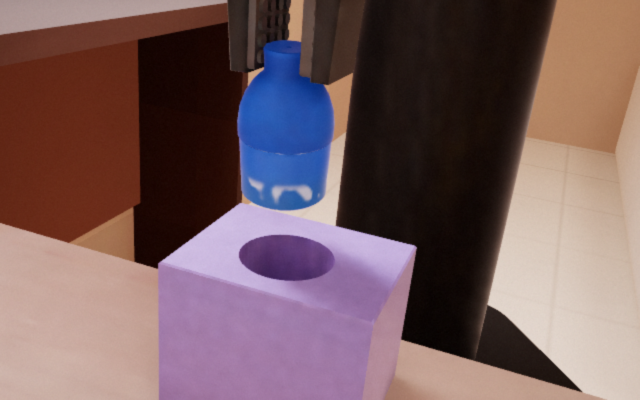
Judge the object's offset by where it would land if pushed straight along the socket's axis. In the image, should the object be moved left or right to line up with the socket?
Right

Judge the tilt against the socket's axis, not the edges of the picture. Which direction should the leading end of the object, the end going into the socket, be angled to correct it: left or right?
left

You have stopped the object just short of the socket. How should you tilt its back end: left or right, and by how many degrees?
Right, 2°

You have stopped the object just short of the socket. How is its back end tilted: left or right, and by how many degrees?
Left, 2°

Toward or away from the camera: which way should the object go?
Toward the camera

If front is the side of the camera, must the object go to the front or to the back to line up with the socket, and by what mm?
To the front, 5.2 mm.

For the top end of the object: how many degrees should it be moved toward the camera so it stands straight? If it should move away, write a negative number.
-5°
